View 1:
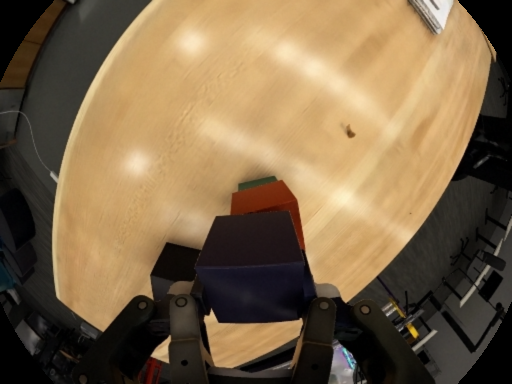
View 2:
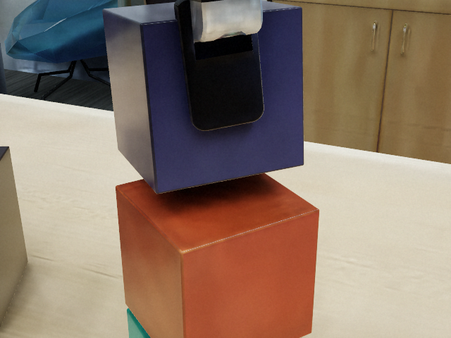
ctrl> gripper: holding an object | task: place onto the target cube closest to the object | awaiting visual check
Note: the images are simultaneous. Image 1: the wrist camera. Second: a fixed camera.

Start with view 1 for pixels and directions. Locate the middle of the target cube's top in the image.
(271, 237)
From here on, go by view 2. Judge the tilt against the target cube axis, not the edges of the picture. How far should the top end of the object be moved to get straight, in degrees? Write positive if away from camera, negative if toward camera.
-6°
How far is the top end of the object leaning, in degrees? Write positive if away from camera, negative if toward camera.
+6°
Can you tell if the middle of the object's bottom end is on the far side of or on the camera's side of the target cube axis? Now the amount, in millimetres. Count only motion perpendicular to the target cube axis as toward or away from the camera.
12.2 mm to the far side
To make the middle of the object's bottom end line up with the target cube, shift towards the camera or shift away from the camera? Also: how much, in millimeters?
12.2 mm towards
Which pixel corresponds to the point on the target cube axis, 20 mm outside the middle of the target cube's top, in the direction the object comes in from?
(213, 140)
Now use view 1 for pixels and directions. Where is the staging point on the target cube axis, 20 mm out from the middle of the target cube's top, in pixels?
(275, 253)
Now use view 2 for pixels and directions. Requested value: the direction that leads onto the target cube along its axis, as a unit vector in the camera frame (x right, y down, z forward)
[0.00, 0.90, 0.43]
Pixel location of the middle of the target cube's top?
(213, 196)
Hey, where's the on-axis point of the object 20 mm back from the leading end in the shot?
(201, 100)
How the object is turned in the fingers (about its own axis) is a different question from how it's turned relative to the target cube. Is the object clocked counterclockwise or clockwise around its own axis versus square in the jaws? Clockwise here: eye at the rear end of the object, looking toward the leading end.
Counterclockwise
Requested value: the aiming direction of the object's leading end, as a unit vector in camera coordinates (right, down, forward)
[0.05, 0.94, 0.34]
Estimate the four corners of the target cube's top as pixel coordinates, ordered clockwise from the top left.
(113, 184), (238, 154), (321, 209), (180, 253)
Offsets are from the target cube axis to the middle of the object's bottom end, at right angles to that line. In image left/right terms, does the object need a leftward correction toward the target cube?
No
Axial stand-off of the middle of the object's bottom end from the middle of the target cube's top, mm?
8.6 mm
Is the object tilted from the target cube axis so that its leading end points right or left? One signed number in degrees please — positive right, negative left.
3
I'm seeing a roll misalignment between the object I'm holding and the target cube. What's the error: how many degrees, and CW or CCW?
8° CW
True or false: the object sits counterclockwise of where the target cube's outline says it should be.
False.
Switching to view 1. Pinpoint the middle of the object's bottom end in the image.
(255, 243)
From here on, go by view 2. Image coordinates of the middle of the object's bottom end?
(205, 157)
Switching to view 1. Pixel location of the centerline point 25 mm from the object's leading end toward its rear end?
(254, 267)
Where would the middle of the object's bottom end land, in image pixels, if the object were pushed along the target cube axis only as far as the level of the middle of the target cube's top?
(254, 237)
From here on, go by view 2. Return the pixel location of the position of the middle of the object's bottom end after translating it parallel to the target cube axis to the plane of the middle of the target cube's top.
(206, 180)
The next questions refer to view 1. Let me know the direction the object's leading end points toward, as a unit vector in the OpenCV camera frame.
[0.02, -0.36, 0.93]
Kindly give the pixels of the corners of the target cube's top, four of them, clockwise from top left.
(229, 217), (297, 198), (306, 252), (248, 268)
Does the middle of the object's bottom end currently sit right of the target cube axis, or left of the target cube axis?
Left
